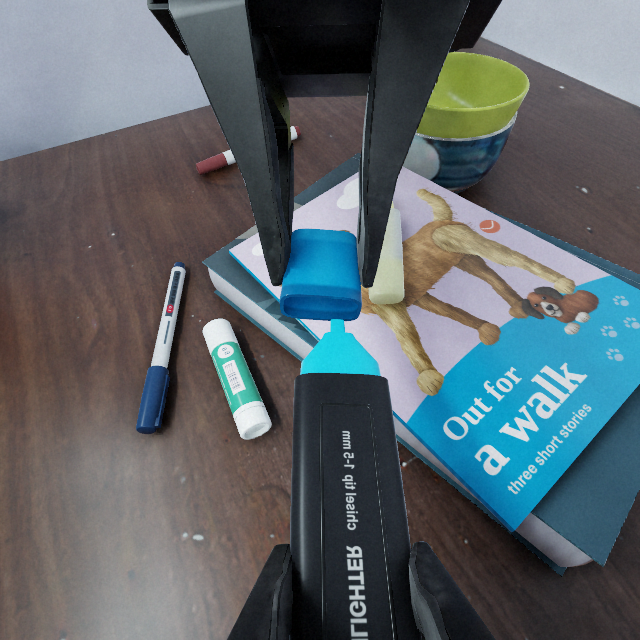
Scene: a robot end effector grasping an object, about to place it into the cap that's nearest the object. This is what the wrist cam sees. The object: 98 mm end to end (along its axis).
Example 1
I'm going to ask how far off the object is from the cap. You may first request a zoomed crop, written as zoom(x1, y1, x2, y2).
zoom(200, 230, 400, 430)
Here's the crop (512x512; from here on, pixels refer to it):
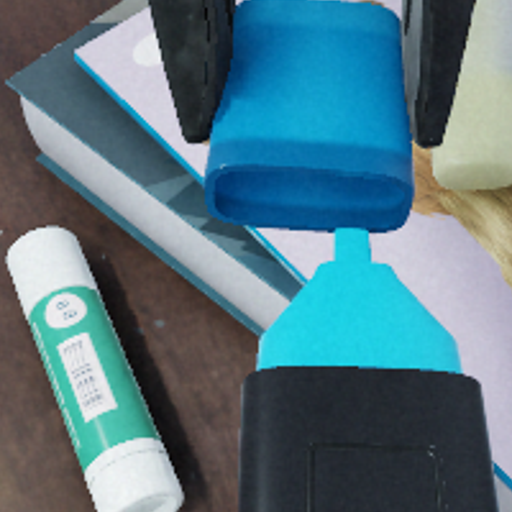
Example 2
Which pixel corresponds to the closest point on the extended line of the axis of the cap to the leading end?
(307,212)
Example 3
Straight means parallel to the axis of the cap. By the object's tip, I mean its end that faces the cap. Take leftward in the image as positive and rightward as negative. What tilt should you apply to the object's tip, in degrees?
-3°
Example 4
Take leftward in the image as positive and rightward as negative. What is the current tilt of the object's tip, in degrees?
3°
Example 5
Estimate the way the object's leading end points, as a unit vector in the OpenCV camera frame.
[-0.01, -0.76, 0.65]
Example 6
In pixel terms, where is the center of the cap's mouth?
(308,200)
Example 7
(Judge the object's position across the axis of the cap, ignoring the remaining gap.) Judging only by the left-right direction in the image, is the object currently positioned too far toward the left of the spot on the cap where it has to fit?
No
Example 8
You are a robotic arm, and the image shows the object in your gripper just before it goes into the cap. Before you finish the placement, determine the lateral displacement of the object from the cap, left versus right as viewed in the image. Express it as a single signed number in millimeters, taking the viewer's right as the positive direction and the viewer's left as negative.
+5.6 mm
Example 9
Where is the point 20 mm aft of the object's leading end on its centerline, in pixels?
(357,359)
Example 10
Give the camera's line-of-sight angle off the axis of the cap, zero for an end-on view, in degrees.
53
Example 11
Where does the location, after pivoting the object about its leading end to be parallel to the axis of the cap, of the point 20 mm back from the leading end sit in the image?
(348,367)
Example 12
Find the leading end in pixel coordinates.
(350,229)
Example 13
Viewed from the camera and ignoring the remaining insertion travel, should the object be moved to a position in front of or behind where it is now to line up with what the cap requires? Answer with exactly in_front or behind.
in_front
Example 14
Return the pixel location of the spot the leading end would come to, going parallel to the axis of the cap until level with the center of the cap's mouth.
(351,218)
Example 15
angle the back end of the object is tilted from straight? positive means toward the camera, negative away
+5°
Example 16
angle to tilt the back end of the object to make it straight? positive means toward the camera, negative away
-5°
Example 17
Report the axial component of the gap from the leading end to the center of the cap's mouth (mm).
1.9
